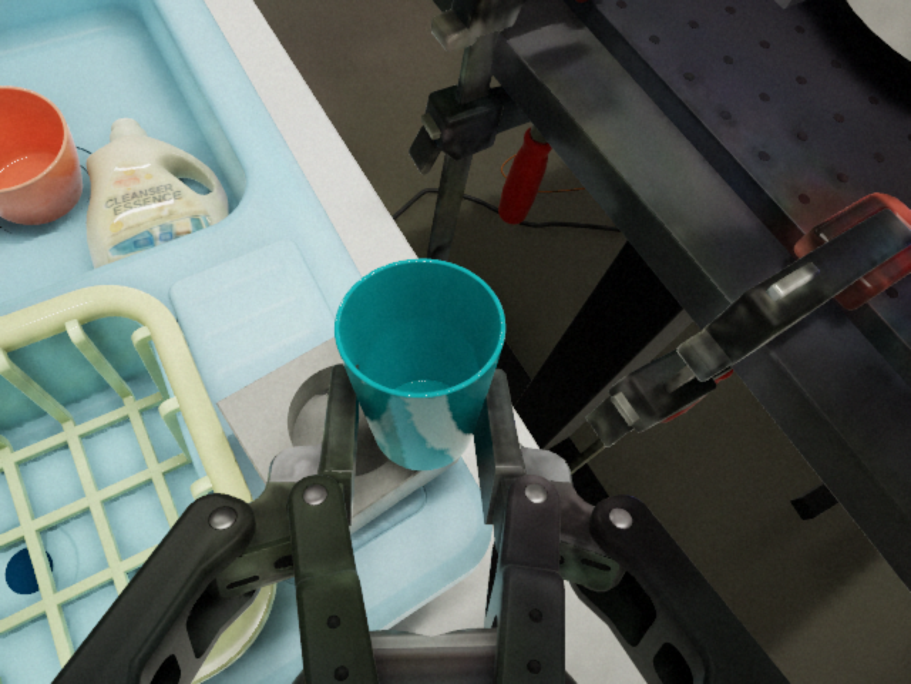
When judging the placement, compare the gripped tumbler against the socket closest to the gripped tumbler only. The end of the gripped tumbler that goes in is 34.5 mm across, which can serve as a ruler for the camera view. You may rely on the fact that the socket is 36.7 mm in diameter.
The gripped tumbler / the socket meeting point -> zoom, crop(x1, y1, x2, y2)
crop(200, 220, 630, 650)
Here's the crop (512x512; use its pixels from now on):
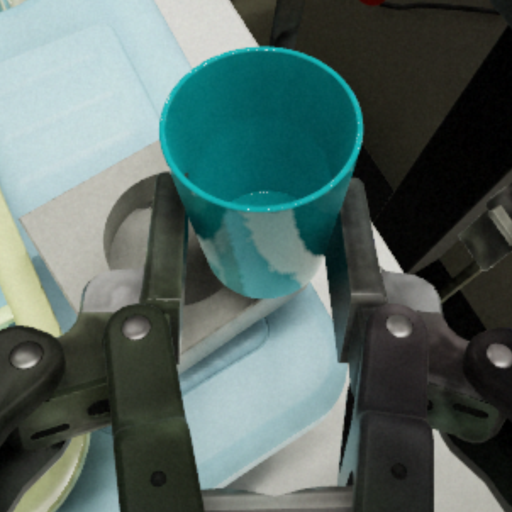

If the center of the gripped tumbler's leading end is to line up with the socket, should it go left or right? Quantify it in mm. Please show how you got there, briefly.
Bottom at x=265, y=244, socket at x=175, y=236
Gap along the axis ≈ 5.1 mm
Pushed straight in, it lands at x=264, y=249
Its miss has a component of 89.8 px right
Scale that way ≈ 3.84 px/mm
Offset = 89.8 / 3.84 = 23.4 mm
Answer: 23.4 mm left

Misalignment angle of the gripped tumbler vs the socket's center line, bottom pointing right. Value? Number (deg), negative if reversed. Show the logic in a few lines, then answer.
Bottom at x=265, y=244
50 mm back along its center line: x=261, y=131
If it were straight, that would be at x=288, y=169
The difference has a component of 29.4 px left
At about 4.97 px/mm, that's 29.4 / 4.97 = 5.9 mm
Its rear end leans asin(5.9 / 50) = 7° that way, so its bottom points right
Answer: 7

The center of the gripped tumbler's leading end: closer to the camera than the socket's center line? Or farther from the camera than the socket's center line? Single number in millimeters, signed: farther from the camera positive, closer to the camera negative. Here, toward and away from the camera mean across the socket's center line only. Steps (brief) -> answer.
Bottom at x=265, y=244, socket at x=175, y=236
Gap along the axis ≈ 5.1 mm
Pushed straight in, it lands at x=264, y=249
Its miss has a component of 4.2 px closer to the camera
Scale that way ≈ 3.68 px/mm
Offset = 4.2 / 3.68 = 1.1 mm
Answer: -1.1

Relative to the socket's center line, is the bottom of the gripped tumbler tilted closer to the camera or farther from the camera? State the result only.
closer

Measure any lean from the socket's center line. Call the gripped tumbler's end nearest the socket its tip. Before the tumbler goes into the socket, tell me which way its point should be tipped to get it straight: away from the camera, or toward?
Away
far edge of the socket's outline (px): x=184, y=171
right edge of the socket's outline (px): x=245, y=243
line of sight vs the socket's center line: 18 degrees
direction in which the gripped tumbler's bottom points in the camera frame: [-0.02, 0.56, 0.83]
